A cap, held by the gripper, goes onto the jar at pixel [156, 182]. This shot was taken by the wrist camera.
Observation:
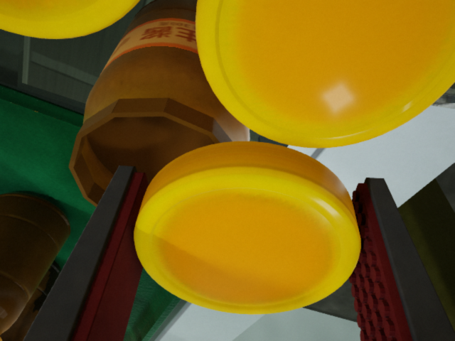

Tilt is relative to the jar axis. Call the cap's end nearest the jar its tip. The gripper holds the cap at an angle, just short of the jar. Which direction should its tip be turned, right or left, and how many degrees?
Left, 2 degrees

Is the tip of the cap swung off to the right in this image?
Yes.

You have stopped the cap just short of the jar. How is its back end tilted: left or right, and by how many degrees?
Left, 2°

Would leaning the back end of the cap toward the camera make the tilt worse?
Yes

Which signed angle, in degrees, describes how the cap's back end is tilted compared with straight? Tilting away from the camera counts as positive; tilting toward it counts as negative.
-3°

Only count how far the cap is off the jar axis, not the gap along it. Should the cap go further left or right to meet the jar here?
left

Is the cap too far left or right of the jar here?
right

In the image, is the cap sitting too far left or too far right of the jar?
Right
